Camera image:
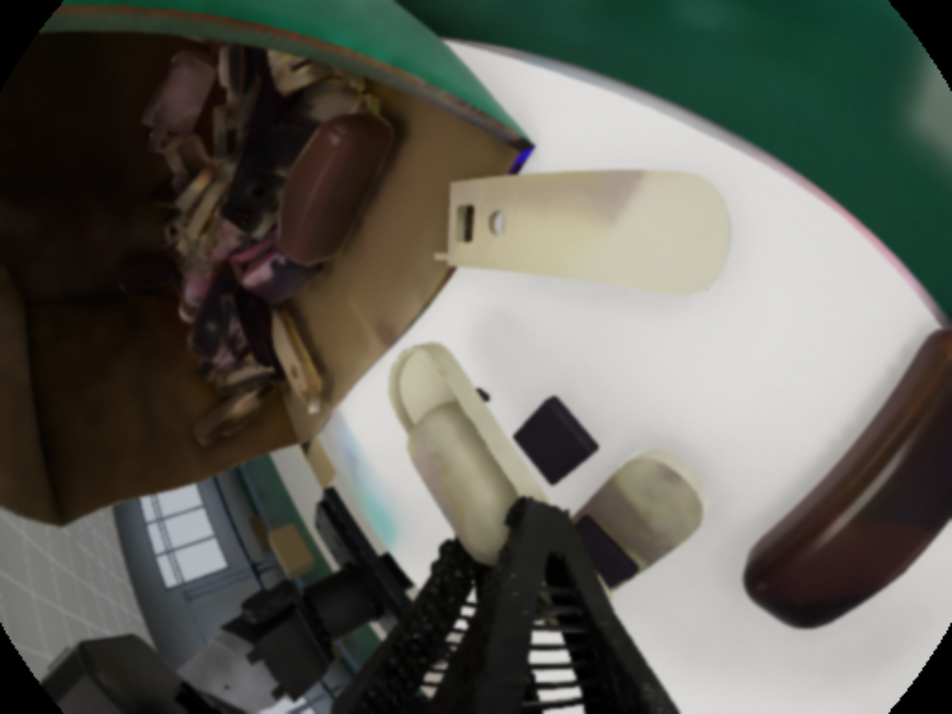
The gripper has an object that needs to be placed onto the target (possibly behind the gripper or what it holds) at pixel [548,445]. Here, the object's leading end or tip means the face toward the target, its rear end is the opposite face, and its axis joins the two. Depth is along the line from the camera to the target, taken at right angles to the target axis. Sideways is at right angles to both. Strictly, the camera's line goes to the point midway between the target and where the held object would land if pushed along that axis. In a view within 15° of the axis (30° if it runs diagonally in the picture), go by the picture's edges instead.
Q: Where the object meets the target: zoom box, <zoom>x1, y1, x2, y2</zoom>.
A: <zoom>230, 204, 740, 714</zoom>
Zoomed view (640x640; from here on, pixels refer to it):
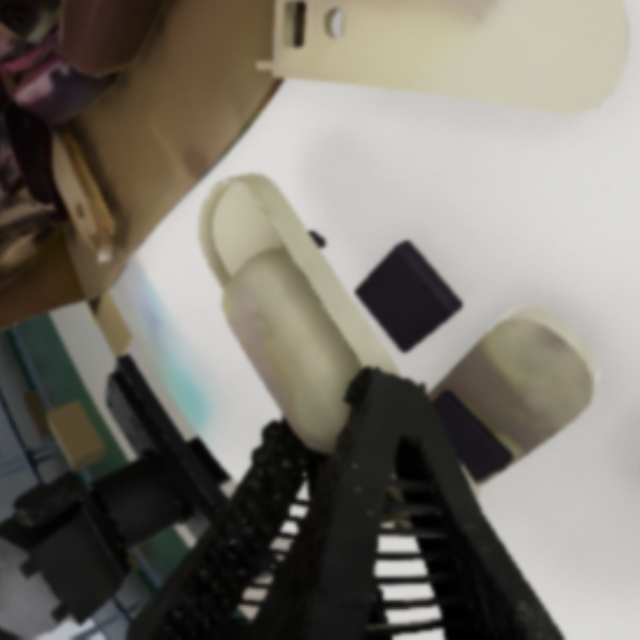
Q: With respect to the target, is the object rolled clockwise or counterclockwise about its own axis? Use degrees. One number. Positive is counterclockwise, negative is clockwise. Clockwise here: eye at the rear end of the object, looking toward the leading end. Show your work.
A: Across its leading end, its midline runs from (230, 190) to (447, 524)
Matched to the target, that would run from (221, 205) to (466, 520)
So it's rolled about 7° clockwise
Answer: -7
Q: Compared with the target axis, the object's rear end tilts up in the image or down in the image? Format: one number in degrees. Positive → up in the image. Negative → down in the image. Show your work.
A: Leading end at (337, 362)
10 mm back along its center line: (310, 380)
If it were straight, that would be at (309, 380)
The difference has a component of 0.4 px down in the image
At about 4.18 px/mm, that's 0.4 / 4.18 = 0.1 mm
Its rear end leans asin(0.1 / 10) = 1° that way, so its leading end points up in the image
Answer: -1
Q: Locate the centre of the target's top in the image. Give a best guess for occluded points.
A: (399, 302)
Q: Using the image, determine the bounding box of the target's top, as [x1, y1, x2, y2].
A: [351, 243, 455, 356]
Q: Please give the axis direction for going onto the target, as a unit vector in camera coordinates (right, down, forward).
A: [0.68, -0.18, 0.71]
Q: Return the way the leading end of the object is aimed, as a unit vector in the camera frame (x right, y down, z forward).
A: [0.68, -0.19, 0.71]
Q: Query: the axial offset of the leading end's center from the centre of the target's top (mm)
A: 33.3
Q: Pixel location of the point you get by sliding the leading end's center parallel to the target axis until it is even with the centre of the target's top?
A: (408, 313)
